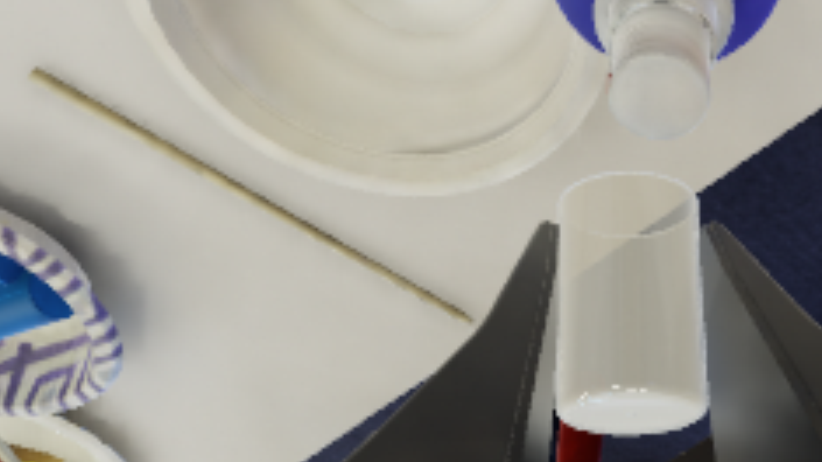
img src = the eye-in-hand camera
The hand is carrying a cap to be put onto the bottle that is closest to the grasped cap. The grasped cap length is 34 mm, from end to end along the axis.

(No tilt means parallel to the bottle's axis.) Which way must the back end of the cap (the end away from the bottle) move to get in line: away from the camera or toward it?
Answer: Toward it

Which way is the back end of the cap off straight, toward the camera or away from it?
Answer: Away from the camera, by 21.6°.

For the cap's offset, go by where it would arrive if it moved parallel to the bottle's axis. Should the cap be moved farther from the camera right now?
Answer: No

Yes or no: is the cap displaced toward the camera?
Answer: No

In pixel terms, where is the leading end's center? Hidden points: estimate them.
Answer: x=628, y=206

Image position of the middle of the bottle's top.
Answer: x=659, y=100

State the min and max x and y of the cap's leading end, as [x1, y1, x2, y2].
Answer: [557, 170, 697, 237]

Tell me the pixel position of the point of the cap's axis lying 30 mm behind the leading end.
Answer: x=631, y=390

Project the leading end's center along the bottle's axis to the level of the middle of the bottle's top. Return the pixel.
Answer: x=633, y=139

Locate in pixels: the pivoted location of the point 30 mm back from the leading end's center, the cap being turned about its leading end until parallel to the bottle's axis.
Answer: x=617, y=350
